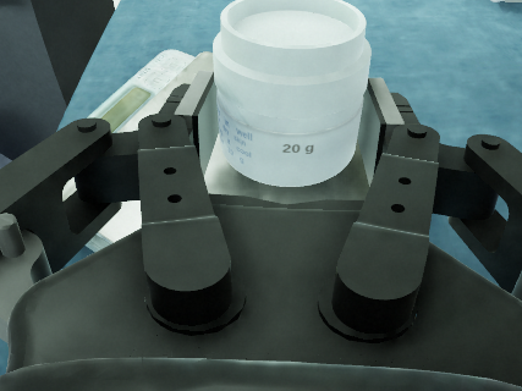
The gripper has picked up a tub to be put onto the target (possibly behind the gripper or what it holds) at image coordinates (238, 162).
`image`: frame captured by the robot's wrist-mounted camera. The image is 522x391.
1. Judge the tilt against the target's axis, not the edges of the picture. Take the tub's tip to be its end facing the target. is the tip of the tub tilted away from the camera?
no
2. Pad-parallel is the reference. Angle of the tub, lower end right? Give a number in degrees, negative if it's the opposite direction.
-0.1
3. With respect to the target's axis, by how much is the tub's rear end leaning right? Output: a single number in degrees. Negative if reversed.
1.4
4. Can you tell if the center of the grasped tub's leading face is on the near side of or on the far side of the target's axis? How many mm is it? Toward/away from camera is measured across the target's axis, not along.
Far side, 2.6 mm
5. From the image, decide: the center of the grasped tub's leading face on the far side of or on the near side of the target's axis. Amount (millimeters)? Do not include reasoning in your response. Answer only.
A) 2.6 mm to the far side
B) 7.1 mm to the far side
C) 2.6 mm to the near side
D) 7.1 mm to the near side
A
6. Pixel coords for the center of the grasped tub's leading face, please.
(287, 143)
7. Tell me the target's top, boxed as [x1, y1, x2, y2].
[47, 48, 410, 347]
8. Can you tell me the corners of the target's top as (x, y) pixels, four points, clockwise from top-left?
(47, 198), (203, 48), (410, 118), (303, 347)
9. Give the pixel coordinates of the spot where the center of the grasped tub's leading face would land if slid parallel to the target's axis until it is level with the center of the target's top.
(287, 156)
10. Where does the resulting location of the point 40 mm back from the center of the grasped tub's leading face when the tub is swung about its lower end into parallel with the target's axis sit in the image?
(290, 54)
